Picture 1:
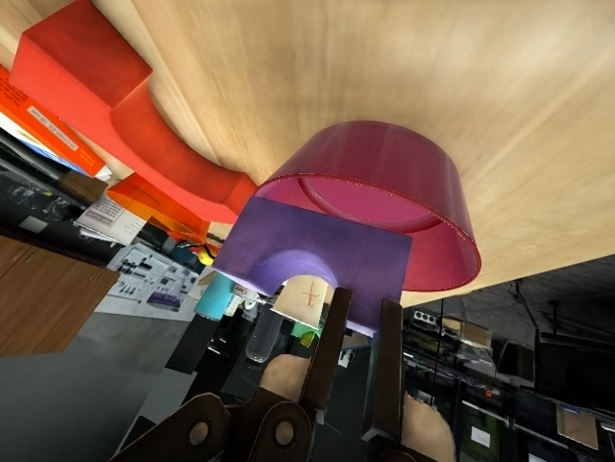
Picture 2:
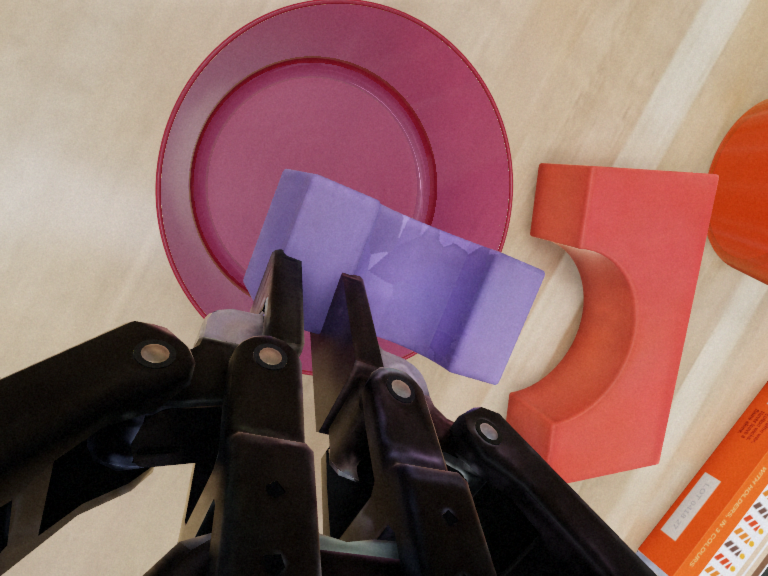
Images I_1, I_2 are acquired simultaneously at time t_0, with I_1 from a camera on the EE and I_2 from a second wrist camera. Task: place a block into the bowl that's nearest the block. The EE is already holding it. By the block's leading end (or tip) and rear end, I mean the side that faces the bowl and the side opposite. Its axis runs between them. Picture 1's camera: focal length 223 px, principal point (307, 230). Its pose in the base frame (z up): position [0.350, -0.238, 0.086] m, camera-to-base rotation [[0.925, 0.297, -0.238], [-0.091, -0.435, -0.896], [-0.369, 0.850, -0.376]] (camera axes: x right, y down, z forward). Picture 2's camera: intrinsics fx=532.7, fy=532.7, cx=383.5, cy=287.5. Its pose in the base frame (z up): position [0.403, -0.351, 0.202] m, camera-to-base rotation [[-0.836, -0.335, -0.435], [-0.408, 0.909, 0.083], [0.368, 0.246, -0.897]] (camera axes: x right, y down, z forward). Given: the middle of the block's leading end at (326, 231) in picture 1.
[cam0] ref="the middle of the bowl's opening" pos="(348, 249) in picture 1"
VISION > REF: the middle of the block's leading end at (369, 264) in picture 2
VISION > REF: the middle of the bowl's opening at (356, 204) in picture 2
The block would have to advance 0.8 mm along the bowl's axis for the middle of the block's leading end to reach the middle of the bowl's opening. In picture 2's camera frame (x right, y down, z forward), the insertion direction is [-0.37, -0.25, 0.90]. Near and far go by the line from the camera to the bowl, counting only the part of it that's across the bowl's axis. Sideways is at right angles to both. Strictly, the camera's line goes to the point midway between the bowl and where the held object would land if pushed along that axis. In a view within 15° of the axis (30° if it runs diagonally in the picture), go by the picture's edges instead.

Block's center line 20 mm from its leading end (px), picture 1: (312, 267)
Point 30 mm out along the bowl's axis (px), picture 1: (330, 300)
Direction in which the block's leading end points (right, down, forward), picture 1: [0.35, -0.85, 0.38]
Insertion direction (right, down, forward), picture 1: [0.37, -0.85, 0.38]
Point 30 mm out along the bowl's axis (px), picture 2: (392, 215)
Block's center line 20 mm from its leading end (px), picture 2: (391, 277)
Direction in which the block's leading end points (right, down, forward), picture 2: [-0.35, -0.24, 0.90]
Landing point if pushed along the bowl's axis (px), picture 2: (369, 264)
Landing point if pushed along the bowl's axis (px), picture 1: (326, 229)
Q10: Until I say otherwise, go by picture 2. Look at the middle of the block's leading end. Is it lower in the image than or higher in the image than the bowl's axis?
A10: Lower
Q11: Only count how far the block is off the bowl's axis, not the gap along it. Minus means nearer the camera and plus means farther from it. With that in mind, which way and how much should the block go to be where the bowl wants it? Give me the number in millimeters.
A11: -13 mm
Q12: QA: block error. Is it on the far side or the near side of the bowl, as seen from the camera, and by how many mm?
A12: Far side, 13 mm
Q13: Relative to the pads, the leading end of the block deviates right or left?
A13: Left
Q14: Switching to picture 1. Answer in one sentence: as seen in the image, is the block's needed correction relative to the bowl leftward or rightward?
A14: Its needed correction is rightward.
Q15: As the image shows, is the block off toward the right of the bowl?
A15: No
